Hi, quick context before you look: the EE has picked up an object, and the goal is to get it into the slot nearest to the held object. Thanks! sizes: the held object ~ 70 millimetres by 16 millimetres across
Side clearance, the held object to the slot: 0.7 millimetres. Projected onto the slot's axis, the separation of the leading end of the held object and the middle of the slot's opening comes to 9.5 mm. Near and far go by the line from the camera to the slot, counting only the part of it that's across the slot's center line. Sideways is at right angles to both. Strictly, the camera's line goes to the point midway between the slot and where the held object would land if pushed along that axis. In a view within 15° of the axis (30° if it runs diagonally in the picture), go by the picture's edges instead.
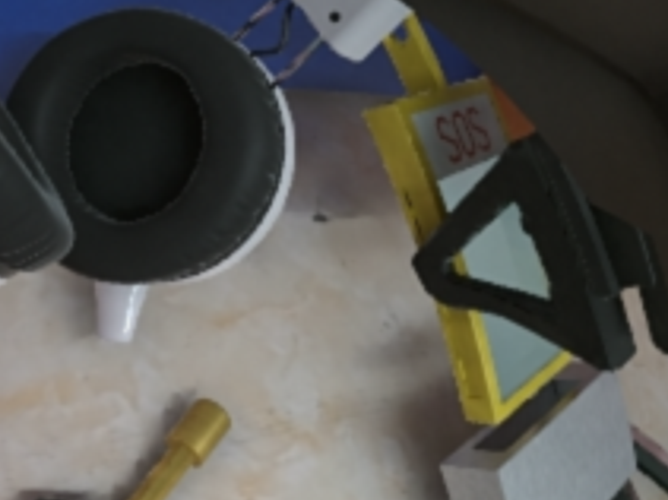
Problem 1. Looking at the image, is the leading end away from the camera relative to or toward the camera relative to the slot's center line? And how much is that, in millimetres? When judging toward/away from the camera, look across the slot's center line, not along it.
Unclear from this view: somewhere between 10 mm toward and 6 mm away. I'd look again from closer, or from another side.
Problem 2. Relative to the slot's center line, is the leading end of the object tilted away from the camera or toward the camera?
Away
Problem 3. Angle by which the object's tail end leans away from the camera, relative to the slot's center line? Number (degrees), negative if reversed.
-4
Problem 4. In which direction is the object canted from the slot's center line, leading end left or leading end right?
Left
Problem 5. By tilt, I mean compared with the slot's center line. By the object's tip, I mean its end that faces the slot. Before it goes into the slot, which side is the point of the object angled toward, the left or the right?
It's angled toward the left.
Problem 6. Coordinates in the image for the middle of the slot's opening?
(531, 412)
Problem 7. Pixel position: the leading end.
(522, 388)
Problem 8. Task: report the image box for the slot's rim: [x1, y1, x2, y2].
[470, 379, 583, 452]
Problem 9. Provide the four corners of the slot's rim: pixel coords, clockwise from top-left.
(470, 449), (552, 379), (583, 379), (504, 452)
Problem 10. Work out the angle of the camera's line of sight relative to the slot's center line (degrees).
70
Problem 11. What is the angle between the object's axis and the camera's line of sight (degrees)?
68
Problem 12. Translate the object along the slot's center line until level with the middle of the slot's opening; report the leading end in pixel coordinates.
(528, 410)
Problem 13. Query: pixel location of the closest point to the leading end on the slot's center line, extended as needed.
(524, 390)
